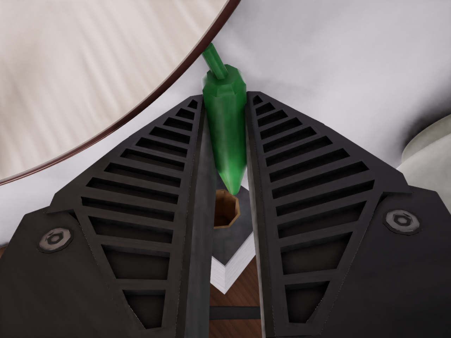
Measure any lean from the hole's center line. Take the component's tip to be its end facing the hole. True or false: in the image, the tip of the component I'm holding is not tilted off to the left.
True

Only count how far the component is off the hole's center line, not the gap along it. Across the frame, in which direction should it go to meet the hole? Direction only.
left

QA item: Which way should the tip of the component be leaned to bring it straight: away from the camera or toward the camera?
The tip should be leaned 6° away from the camera.

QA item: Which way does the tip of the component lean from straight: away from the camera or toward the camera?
The tip leans 6° toward the camera.

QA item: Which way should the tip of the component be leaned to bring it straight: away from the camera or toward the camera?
The tip should be leaned 6° away from the camera.

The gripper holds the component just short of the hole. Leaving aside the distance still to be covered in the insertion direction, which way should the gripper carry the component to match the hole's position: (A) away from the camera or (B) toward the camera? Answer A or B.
B
